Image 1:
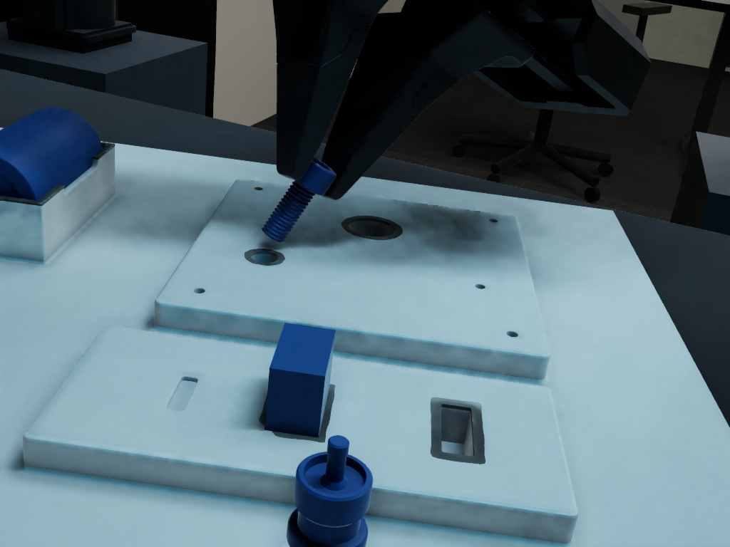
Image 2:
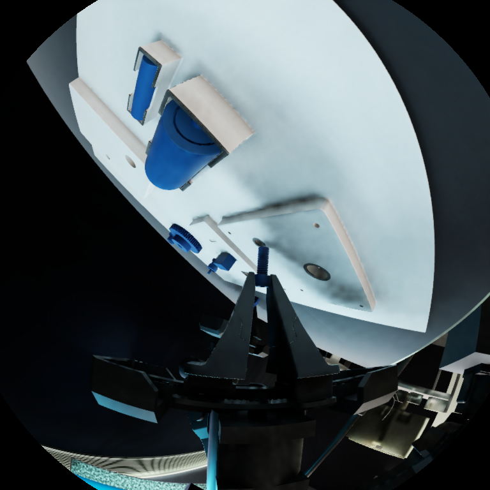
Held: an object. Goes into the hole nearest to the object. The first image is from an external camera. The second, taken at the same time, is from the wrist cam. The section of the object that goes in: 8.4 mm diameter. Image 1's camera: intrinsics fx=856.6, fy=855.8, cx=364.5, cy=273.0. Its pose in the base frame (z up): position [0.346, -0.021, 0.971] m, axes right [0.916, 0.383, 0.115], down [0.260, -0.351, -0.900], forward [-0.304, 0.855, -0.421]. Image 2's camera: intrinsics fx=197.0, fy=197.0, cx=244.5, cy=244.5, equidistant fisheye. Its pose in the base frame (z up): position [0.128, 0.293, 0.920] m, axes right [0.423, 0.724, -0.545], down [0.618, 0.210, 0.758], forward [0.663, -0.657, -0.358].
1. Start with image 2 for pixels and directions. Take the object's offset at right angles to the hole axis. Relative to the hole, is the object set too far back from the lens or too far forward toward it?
Too far forward toward the lens, 6.7 mm.

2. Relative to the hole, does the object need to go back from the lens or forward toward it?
Back from the lens, 6.7 mm.

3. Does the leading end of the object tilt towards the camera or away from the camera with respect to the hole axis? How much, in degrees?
6.3° towards

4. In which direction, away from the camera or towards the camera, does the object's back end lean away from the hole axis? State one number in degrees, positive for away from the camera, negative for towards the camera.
+6.3

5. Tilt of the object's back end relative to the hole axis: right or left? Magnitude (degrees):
28.6° right

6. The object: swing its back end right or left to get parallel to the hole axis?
Left
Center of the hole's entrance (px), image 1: (264, 256)
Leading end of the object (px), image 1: (272, 235)
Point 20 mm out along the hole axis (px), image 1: (268, 197)
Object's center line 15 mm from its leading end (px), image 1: (297, 198)
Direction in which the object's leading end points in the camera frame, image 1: [-0.57, 0.79, 0.22]
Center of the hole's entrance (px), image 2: (259, 243)
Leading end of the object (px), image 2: (263, 248)
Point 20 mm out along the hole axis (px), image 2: (245, 263)
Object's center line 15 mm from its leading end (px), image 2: (262, 268)
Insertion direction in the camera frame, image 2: [0.55, -0.76, 0.36]
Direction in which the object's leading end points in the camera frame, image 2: [0.09, -0.96, 0.26]
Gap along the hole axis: 4.0 mm
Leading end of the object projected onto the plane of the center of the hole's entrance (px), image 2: (266, 244)
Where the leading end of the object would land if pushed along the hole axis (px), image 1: (271, 246)
